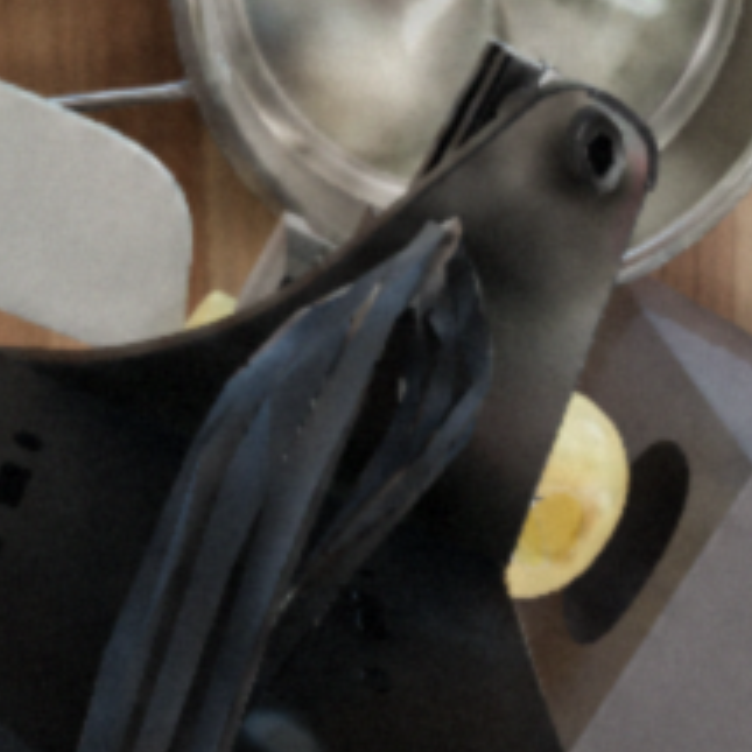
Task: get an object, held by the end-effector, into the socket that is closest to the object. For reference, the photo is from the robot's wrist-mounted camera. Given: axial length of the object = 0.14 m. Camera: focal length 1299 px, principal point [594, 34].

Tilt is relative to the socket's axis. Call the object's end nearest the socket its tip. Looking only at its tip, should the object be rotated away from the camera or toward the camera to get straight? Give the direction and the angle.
Away from the camera, 6.1°
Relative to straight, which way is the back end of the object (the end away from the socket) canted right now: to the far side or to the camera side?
Far side
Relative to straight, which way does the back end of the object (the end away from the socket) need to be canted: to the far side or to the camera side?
Camera side
